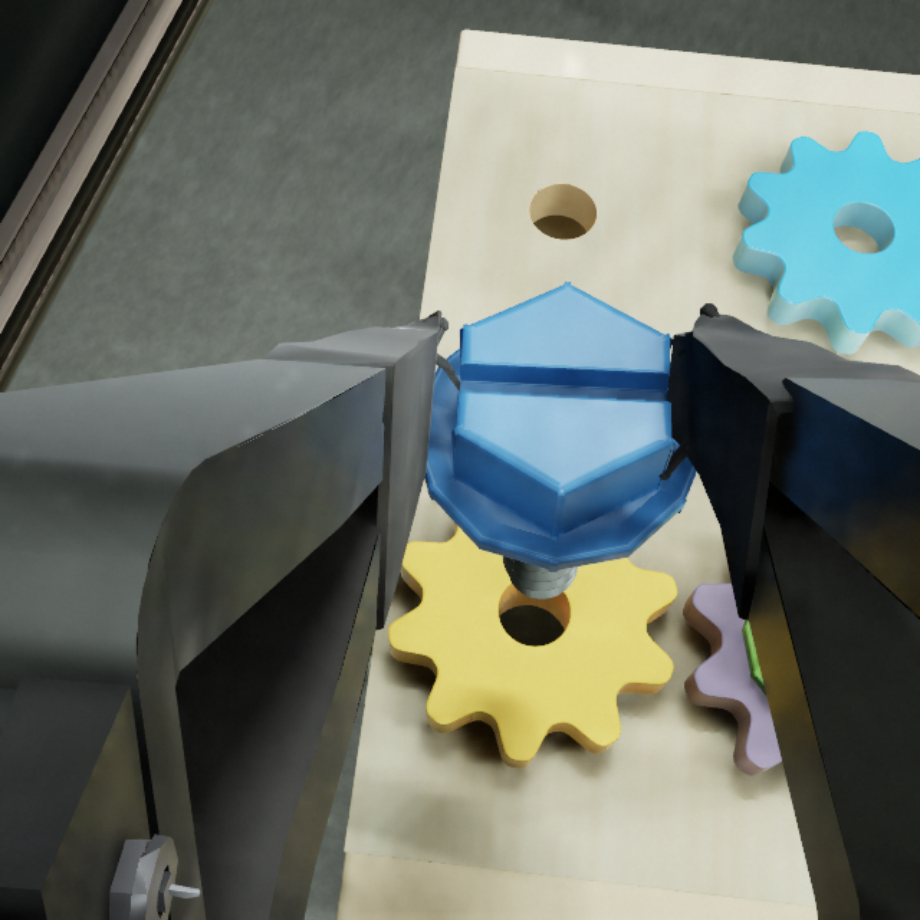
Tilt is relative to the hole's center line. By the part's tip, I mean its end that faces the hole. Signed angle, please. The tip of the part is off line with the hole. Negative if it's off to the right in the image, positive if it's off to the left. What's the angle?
-3°
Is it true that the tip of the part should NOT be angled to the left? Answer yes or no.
no
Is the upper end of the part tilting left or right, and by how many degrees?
Left, 3 degrees
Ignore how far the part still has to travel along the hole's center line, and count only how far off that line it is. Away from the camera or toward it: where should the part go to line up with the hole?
Away from it
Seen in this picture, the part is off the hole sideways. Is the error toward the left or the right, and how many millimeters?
Toward the left, 0.8 mm
